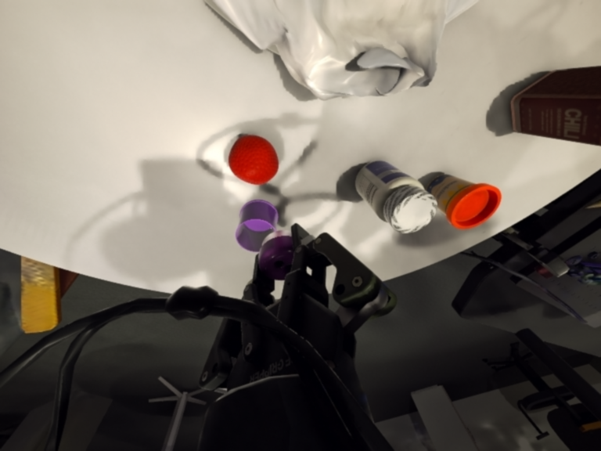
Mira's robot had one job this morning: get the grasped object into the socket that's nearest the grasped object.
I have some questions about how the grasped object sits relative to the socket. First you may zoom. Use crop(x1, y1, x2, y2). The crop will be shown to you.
crop(190, 180, 330, 320)
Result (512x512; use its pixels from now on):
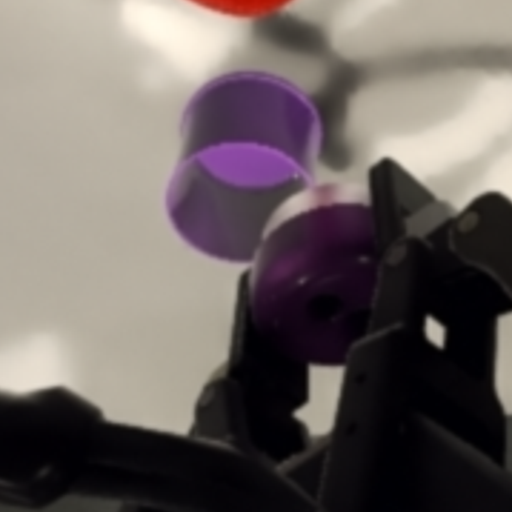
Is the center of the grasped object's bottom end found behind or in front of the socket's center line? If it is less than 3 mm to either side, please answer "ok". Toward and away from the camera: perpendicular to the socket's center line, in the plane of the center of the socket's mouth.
in front
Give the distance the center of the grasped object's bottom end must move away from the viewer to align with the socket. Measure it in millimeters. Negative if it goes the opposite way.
3.8
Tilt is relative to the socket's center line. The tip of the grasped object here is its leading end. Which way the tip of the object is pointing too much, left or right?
It points too much to the left.
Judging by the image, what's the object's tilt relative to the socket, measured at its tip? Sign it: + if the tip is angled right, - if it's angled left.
-4°
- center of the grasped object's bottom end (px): (336, 240)
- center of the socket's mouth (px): (243, 206)
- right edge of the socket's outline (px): (314, 208)
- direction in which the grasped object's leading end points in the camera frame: [-0.16, -0.59, 0.79]
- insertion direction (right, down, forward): [-0.10, -0.55, 0.83]
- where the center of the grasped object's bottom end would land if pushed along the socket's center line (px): (334, 198)
